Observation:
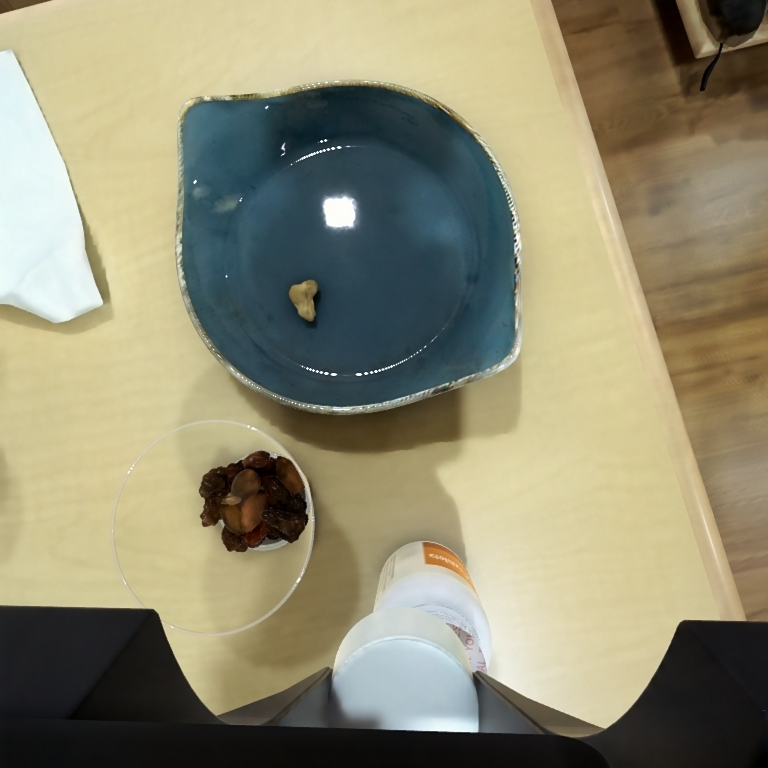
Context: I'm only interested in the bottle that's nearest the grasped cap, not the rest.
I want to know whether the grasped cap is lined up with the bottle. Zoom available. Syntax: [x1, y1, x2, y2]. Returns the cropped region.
[250, 438, 580, 768]
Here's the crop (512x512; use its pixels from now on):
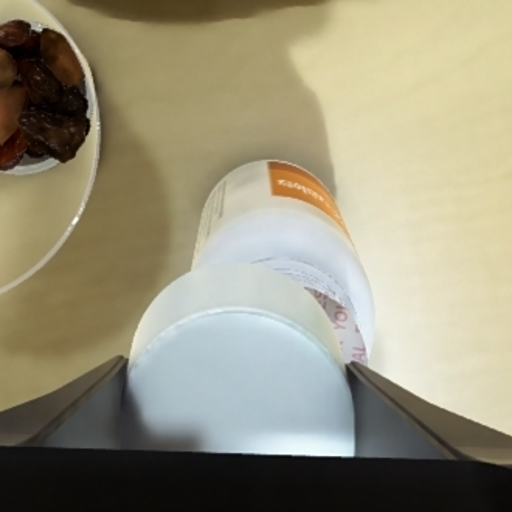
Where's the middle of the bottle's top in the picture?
(284, 366)
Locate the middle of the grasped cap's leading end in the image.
(235, 368)
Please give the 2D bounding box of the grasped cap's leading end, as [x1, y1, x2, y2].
[130, 261, 342, 476]
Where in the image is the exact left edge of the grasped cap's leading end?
(130, 370)
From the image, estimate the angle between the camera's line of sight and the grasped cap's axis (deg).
33
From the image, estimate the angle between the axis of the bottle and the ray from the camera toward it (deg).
28
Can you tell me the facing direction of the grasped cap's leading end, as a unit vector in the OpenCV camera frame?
[0.03, 0.02, 1.00]
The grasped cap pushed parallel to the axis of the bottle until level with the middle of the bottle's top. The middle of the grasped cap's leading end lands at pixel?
(236, 334)
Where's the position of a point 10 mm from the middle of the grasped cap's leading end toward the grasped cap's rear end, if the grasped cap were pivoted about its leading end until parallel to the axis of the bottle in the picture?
(235, 398)
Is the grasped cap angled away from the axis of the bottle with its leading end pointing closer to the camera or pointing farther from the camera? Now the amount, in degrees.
5° closer
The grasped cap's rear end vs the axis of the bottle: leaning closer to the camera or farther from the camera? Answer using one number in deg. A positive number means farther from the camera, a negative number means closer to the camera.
5
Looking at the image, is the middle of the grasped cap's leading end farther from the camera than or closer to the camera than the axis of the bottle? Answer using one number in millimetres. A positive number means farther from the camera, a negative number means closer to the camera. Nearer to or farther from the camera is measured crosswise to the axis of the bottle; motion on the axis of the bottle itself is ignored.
-6.9
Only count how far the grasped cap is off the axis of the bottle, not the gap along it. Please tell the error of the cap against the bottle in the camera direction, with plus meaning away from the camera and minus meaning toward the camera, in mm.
-6.9 mm
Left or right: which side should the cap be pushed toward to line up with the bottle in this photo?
right
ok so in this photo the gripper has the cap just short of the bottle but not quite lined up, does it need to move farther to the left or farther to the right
farther to the right
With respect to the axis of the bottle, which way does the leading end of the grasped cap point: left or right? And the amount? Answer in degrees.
1° left
